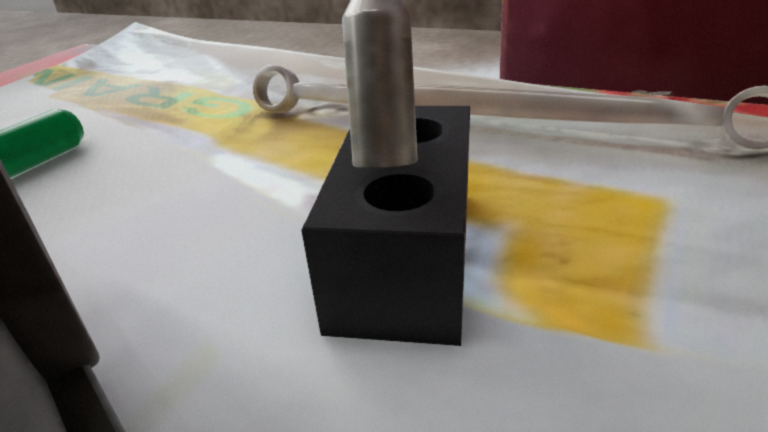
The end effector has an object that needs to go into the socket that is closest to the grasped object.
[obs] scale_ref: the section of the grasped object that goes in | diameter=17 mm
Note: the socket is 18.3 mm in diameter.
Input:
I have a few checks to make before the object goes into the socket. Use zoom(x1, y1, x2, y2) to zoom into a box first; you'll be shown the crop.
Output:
zoom(270, 20, 520, 270)
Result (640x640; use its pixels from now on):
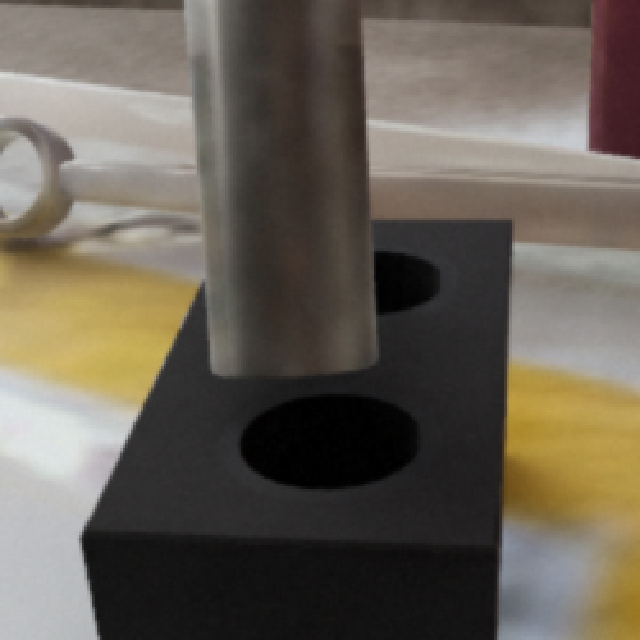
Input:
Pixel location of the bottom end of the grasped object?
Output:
(294, 368)
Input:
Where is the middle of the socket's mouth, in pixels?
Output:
(330, 439)
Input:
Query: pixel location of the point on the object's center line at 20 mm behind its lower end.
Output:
(284, 164)
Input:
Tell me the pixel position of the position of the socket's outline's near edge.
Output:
(334, 490)
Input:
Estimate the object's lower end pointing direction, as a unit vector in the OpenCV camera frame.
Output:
[0.05, 0.98, 0.21]
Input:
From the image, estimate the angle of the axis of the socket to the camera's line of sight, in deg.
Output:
58
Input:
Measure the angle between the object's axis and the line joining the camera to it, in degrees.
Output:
83
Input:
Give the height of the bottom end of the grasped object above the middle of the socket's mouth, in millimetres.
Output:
5.8
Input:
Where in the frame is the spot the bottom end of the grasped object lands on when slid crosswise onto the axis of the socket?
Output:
(327, 389)
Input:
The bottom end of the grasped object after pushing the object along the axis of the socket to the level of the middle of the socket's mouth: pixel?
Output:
(298, 418)
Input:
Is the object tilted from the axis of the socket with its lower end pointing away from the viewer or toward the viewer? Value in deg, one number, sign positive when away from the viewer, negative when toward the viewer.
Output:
-22
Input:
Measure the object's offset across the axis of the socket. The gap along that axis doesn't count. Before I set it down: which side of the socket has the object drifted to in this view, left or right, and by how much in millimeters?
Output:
Left, 3.2 millimeters
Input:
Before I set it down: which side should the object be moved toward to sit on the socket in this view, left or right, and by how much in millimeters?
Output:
Right, 3.2 millimeters
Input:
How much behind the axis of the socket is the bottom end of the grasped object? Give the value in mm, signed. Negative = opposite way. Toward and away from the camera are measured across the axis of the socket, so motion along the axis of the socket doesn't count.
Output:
4.6
